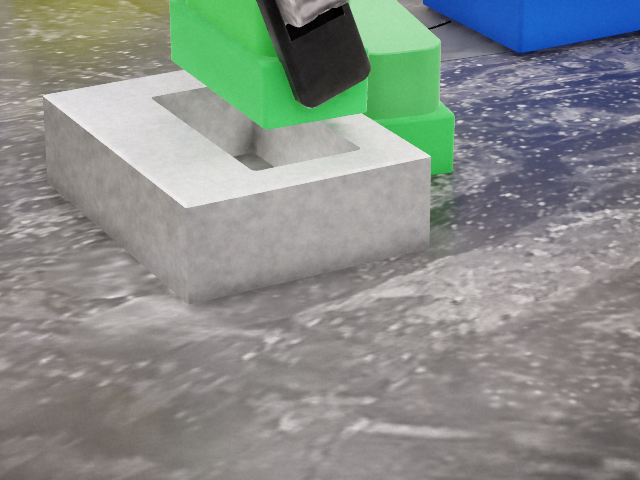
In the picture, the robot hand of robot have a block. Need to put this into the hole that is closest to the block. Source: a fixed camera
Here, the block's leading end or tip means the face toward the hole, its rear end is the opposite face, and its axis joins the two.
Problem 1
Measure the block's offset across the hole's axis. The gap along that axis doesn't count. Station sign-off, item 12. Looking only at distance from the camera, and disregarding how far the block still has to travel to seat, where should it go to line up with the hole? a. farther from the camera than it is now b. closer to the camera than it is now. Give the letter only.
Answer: b
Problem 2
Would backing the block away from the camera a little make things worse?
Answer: Yes
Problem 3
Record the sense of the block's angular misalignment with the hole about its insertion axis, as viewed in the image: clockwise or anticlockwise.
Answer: clockwise
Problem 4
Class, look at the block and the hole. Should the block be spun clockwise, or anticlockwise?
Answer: anticlockwise
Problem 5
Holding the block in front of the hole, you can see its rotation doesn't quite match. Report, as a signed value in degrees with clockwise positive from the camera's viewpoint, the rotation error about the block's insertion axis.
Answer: +2 degrees
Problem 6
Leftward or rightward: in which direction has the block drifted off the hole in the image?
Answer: Rightward
